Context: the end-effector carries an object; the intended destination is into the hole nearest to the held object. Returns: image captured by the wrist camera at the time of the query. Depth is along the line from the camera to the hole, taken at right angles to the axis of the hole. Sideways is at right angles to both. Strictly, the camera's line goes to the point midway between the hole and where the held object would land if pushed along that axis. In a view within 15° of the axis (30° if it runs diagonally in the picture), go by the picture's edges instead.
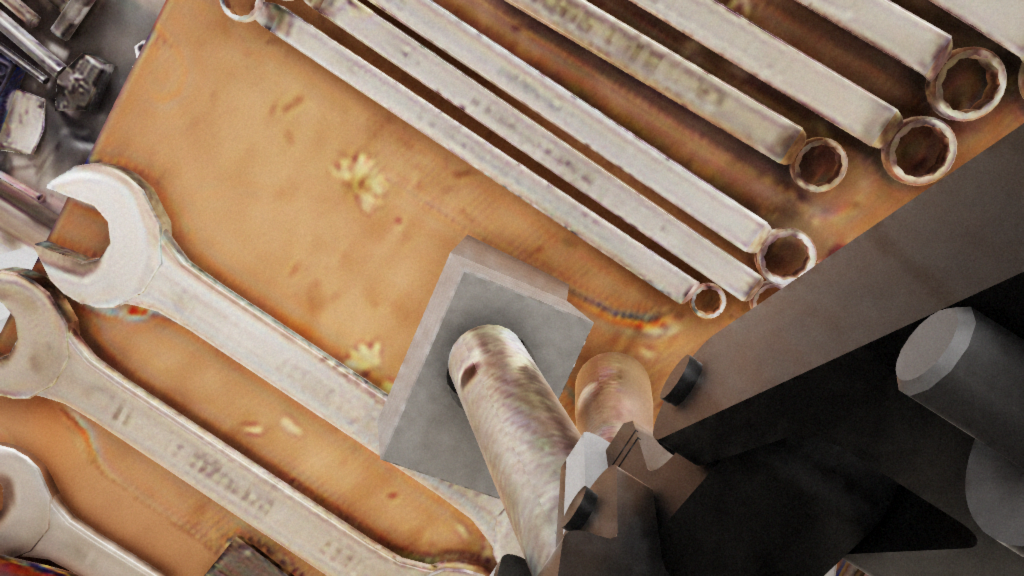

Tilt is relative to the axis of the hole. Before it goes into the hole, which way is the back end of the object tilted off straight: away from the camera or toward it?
The back end is tilted 5.8° away from the camera.

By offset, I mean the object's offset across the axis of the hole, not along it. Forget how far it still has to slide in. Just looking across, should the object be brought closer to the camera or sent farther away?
farther away
